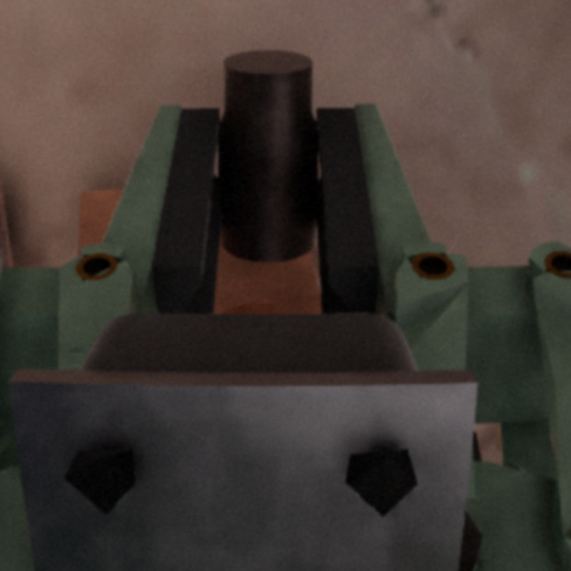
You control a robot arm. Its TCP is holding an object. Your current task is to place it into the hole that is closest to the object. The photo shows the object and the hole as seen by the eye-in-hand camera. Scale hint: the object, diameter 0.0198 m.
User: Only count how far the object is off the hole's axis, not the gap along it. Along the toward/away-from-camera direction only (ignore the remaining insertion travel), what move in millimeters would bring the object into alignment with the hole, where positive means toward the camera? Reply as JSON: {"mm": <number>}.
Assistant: {"mm": -2}
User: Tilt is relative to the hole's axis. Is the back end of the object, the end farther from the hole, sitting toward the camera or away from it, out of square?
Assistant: Away from it
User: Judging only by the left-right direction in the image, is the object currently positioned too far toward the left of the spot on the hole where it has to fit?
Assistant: No
